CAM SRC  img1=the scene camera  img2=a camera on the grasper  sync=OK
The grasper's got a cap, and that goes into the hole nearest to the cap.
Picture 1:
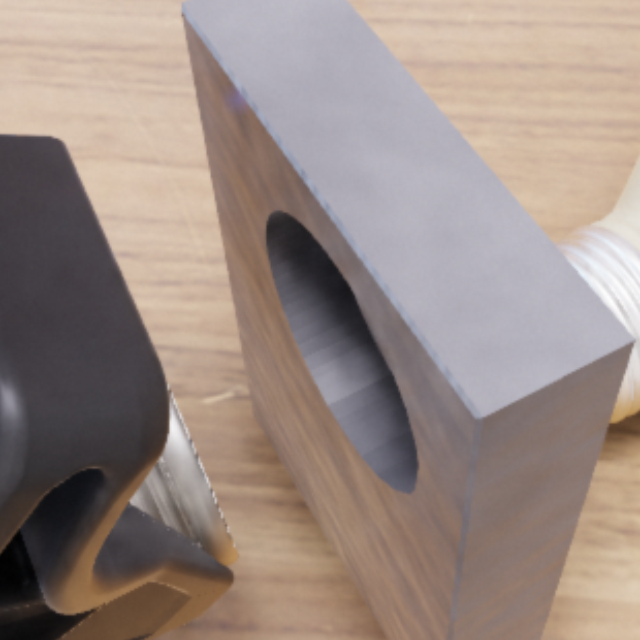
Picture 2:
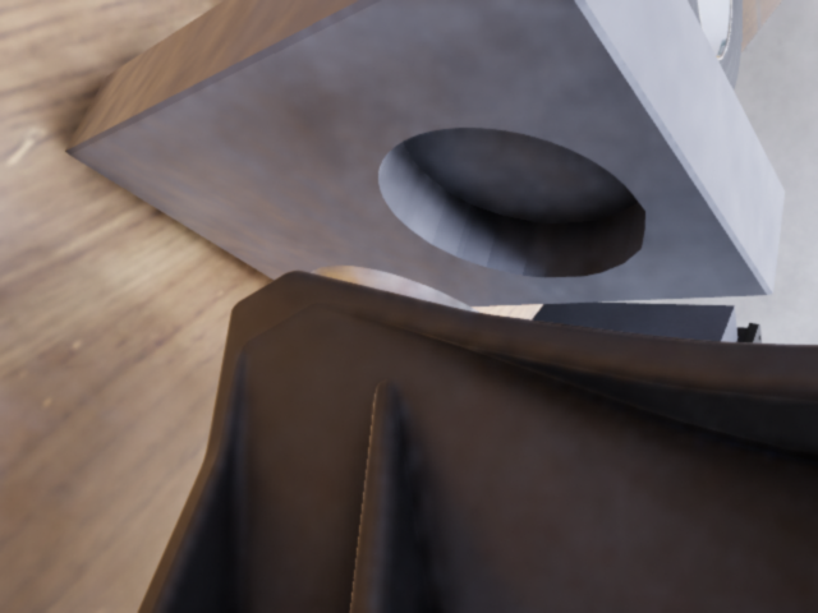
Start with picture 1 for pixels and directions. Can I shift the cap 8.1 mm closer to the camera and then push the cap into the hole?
No. Tilt the cap's rear end 2.9° down in the image and 6.2° closer to the camera, pivoting on its leading end. Then make that move, and slide it straight in.
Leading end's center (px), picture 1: [187, 432]
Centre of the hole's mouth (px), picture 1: [337, 353]
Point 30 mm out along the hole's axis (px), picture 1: [146, 446]
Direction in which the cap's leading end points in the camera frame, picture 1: [0.92, -0.38, 0.11]
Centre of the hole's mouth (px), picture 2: [507, 214]
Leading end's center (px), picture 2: [421, 335]
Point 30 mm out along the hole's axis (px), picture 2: [459, 385]
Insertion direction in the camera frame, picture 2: [0.28, -0.90, 0.34]
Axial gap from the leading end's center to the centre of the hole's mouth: 23.3 mm
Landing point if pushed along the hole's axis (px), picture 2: [460, 209]
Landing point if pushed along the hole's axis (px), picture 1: [328, 364]

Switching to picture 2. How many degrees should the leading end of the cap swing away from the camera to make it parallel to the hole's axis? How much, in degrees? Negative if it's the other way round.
-1.4

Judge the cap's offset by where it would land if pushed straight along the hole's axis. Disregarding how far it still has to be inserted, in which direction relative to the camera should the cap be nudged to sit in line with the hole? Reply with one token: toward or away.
toward

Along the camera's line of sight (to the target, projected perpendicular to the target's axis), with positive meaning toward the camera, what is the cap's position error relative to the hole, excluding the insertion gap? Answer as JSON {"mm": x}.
{"mm": -2.7}
